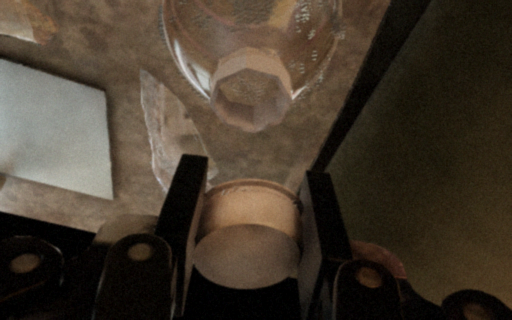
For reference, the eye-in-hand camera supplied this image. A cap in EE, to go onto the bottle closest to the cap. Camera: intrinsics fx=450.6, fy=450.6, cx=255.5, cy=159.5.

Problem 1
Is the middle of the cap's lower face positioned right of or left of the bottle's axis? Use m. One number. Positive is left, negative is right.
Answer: -0.0002

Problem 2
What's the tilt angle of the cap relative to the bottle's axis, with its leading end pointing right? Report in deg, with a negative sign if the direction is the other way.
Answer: -1

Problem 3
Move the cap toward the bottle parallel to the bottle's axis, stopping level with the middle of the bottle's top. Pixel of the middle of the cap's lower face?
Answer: [250, 135]

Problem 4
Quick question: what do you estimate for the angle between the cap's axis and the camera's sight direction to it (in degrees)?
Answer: 48 degrees

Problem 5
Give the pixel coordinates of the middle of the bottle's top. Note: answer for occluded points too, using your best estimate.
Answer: [250, 102]

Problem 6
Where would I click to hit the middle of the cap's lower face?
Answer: [249, 217]

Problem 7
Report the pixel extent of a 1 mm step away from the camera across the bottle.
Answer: 2.6

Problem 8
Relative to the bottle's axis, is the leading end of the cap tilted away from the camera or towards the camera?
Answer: away

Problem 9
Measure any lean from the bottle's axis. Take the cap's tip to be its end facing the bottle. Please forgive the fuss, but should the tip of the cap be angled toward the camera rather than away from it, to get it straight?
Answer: Yes

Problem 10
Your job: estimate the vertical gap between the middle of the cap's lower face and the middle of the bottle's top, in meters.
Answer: 0.0325 m

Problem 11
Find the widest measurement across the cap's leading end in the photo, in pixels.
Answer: 112 px

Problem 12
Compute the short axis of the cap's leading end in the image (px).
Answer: 74 px

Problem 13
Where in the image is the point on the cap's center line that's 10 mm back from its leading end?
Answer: [249, 247]

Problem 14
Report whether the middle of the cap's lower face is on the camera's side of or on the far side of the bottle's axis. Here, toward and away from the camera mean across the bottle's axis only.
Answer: far side

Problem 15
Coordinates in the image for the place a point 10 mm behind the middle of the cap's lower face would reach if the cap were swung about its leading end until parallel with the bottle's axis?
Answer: [248, 249]

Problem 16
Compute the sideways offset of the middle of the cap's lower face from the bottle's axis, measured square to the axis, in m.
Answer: 0.0137 m
